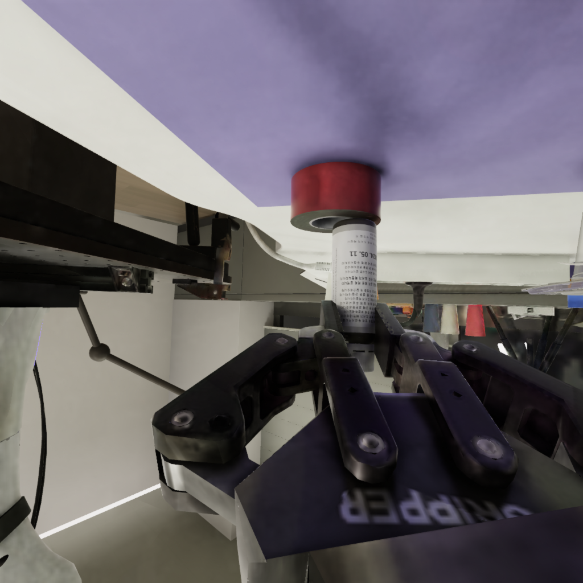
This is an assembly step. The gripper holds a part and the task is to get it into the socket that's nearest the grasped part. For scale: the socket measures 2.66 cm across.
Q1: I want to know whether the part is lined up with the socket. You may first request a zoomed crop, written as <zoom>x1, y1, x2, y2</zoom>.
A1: <zoom>230, 140, 440, 350</zoom>
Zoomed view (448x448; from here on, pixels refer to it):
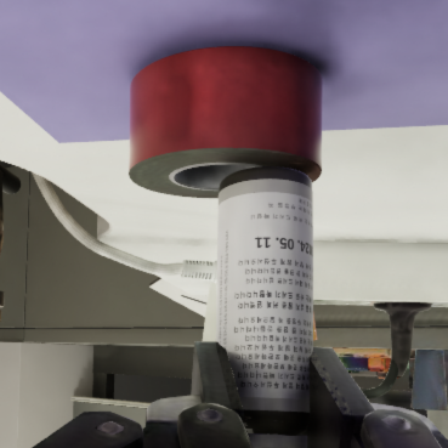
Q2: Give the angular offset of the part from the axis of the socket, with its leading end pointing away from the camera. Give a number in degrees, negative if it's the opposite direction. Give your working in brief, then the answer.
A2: If it were straight, the part would be seen about 76° from end-on
It's seen about 70° from end-on
Its tail end leans 76 - 70 = 6° closer to the camera, so its leading end points farther from the camera
Answer: 6
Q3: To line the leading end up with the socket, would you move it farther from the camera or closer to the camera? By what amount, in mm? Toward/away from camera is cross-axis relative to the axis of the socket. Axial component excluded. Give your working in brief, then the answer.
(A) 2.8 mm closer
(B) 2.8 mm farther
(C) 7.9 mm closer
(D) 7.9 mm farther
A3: Leading end at (265, 181), socket at (223, 178)
Gap along the axis ≈ 3.1 mm
Pushed straight in, it lands at (265, 169)
Its miss has a component of 7.7 px closer to the camera
Scale that way ≈ 0.98 px/mm
Offset = 7.7 / 0.98 = 7.9 mm
Answer: D
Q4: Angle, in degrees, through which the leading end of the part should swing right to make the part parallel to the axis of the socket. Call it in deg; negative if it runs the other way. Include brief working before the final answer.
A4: Leading end at (265, 181)
50 mm back along its center line: (263, 374)
If it were straight, that would be at (261, 375)
The difference has a component of 1.3 px right
At about 4.04 px/mm, that's 1.3 / 4.04 = 0.3 mm
Its tail end leans asin(0.3 / 50) = 0° that way
Answer: 0
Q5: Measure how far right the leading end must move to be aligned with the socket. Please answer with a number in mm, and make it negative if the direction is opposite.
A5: -10.9
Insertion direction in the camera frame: [0.03, -1.00, 0.04]
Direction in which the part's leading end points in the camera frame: [0.04, -0.99, 0.14]
